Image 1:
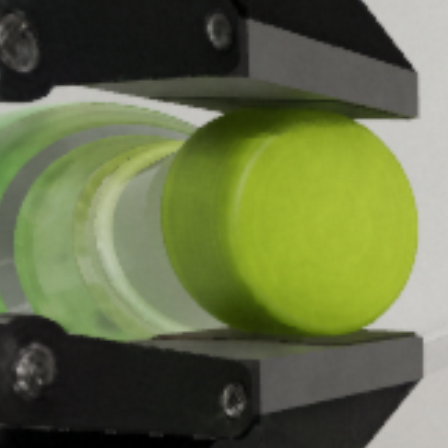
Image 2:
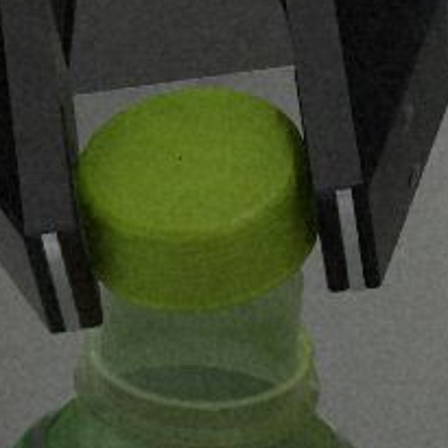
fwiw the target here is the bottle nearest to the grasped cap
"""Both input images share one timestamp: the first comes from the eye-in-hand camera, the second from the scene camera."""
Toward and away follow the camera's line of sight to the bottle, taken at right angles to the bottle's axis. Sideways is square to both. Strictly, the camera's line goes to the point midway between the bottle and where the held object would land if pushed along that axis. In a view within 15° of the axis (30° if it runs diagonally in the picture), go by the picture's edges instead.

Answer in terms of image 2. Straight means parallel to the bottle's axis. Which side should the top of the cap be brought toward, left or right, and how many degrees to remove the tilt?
Right, 11°

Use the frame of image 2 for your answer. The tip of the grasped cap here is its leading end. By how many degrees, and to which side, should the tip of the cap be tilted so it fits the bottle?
11° to the left

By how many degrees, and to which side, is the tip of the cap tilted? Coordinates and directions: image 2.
11° to the right

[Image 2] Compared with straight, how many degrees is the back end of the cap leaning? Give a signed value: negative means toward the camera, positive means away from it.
-12°
